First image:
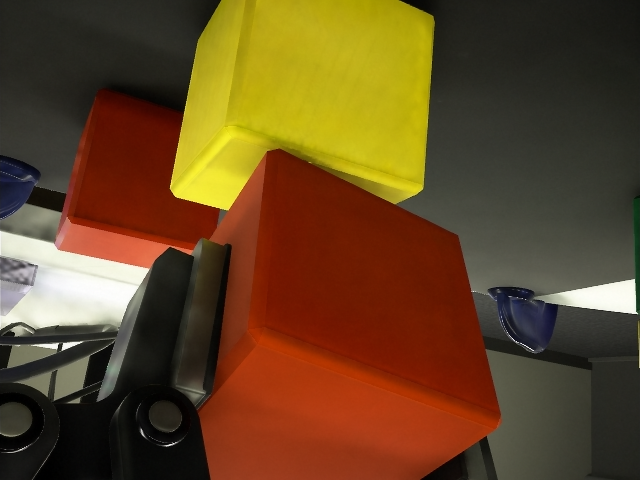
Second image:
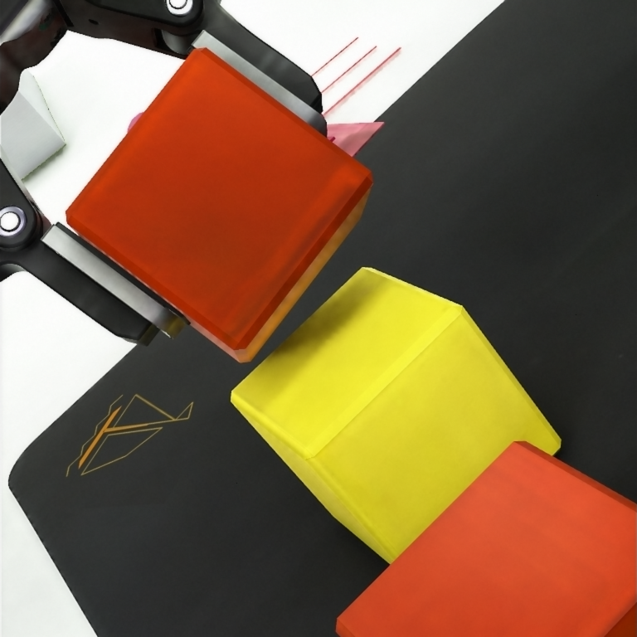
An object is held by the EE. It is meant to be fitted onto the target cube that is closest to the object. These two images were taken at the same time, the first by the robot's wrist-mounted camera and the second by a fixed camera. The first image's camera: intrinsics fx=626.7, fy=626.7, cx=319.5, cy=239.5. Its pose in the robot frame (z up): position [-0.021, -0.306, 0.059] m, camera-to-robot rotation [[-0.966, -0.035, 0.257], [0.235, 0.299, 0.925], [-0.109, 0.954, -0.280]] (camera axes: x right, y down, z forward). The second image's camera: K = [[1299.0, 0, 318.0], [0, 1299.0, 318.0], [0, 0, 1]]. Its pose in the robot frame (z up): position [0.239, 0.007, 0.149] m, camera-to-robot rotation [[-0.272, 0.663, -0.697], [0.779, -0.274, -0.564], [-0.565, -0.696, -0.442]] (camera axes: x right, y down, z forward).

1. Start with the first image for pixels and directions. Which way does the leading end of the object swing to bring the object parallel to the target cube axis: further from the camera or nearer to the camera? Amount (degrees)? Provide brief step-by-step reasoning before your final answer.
If it were straight, the object would be seen about 75° from end-on
It's seen about 45° from end-on
Its tail end leans 75 - 45 = 30° nearer to the camera, so its leading end points further from the camera
Answer: 30° nearer

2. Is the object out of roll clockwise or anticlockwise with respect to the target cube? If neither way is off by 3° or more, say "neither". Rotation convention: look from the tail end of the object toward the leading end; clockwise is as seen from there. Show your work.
Across its leading end, its midline runs from (221, 219) to (398, 294)
Matched to the target cube, that would run from (220, 221) to (400, 292)
So it's rolled about 2° clockwise
Answer: neither

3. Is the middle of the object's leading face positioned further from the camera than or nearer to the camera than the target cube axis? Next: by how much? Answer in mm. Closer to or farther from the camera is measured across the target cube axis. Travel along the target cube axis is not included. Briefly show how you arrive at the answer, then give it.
The first image: leading end at (315, 258), target cube at (287, 195)
The second image: leading end at (307, 278), target cube at (336, 350)
Let g be the gap along the axis, d the offset away from the first image's camera, and s the offset to the right in the first image
s ≈ 8.5 mm
In the first image it looks 14.0 mm out along the axis: 0.94 g + 0.34 d - 0.01 s = 14.0
In the second image it looks 17.5 mm out along the axis: 0.88 g - 0.39 d + 0.26 s = 17.5
Solving: g = 16.1 mm, d = -3.0 mm
Answer: 3.0 mm nearer

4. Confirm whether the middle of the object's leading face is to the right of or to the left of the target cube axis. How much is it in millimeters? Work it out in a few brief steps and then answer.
Leading end at (315, 258), target cube at (287, 195)
Gap along the axis ≈ 16.0 mm
Pushed straight on, it lands at (322, 196)
Its miss has a component of 34.4 px to the right
Scale that way ≈ 4.02 px/mm
Offset = 34.4 / 4.02 = 8.6 mm
Answer: 8.6 mm right

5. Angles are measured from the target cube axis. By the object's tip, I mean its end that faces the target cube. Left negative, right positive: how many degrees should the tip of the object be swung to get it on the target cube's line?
3°
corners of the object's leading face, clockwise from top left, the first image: (272, 141), (461, 233), (346, 345), (180, 282)
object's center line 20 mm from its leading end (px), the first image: (314, 324)
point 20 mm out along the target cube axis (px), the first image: (277, 273)
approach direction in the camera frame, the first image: [0.11, -0.95, 0.28]
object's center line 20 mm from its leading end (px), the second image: (240, 227)
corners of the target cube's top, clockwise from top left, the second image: (226, 392), (363, 262), (458, 303), (303, 454)
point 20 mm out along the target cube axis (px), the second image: (287, 291)
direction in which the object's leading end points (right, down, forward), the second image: [0.80, 0.60, -0.03]
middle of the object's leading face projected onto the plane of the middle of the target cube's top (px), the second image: (345, 325)
